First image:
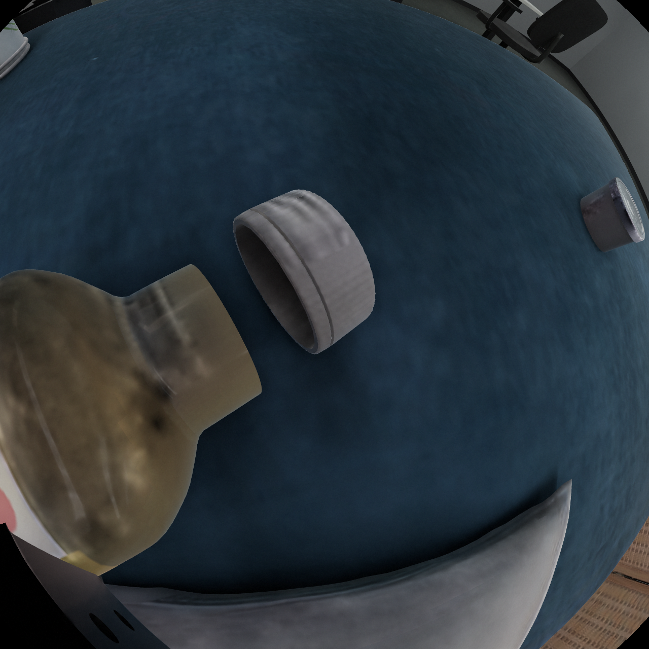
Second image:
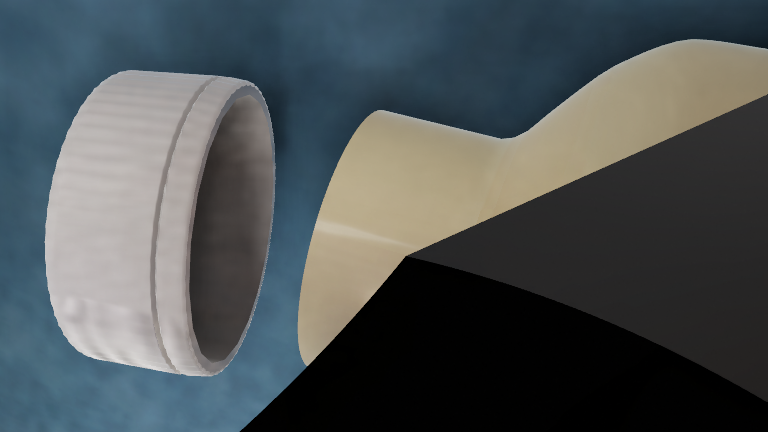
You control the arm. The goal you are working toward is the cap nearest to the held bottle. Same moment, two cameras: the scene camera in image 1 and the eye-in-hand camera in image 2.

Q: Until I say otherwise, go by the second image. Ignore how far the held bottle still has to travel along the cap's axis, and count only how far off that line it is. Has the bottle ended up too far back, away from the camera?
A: No
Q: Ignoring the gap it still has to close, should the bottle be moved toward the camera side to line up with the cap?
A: No
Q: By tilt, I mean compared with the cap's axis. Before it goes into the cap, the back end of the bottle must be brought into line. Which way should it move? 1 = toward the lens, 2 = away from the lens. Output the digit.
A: 2
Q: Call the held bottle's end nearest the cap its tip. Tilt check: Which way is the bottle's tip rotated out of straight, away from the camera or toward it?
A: The tip is rotated 6° away from the camera.
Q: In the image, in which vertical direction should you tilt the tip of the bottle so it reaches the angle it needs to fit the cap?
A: Down
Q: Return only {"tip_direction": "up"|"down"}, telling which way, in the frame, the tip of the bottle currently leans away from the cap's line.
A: {"tip_direction": "up"}
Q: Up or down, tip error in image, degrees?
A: Up 8°
